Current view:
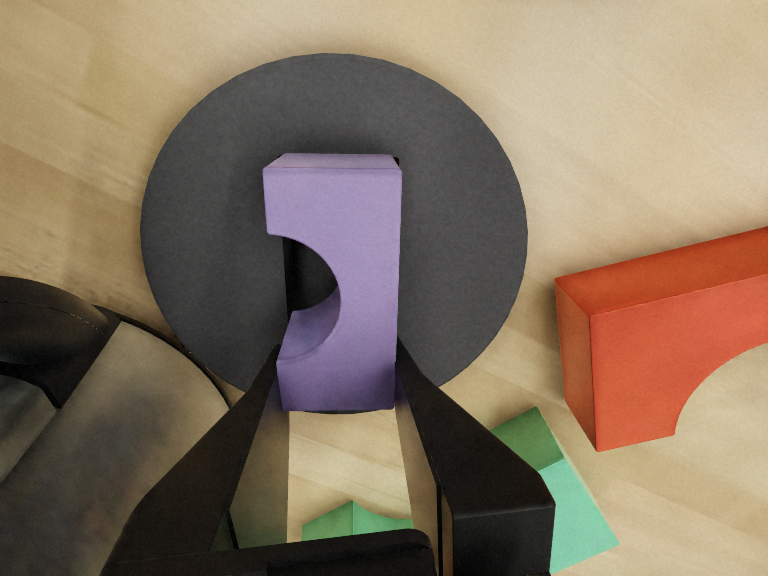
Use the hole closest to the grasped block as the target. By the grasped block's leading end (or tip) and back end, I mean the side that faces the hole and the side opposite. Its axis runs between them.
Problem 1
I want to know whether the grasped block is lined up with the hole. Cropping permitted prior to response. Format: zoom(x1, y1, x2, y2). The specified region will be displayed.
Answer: zoom(170, 10, 530, 370)
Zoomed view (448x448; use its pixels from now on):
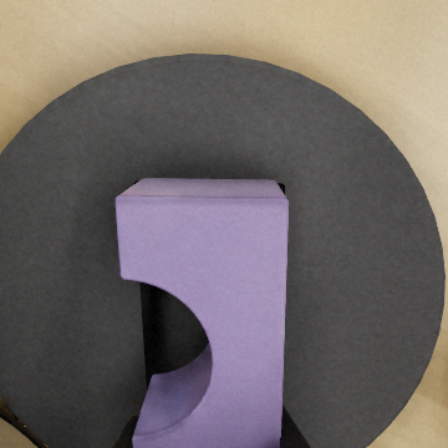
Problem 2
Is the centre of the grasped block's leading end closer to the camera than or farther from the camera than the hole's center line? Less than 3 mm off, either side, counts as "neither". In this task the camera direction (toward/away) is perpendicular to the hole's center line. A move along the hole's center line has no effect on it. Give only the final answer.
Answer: Closer
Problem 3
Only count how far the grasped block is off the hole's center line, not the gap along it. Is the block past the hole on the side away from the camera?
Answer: No
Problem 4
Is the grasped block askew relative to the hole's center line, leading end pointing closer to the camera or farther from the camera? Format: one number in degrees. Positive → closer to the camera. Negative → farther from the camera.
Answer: -4
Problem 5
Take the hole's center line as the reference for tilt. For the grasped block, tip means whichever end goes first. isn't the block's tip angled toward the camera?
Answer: no
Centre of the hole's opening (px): (211, 318)
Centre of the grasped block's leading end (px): (211, 312)
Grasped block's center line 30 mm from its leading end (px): (206, 351)
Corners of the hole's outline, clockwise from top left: (132, 180), (285, 183), (274, 429), (149, 431)
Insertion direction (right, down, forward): [-0.06, -0.43, 0.90]
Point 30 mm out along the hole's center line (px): (208, 365)
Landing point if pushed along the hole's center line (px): (211, 307)
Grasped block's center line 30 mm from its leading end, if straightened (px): (208, 360)
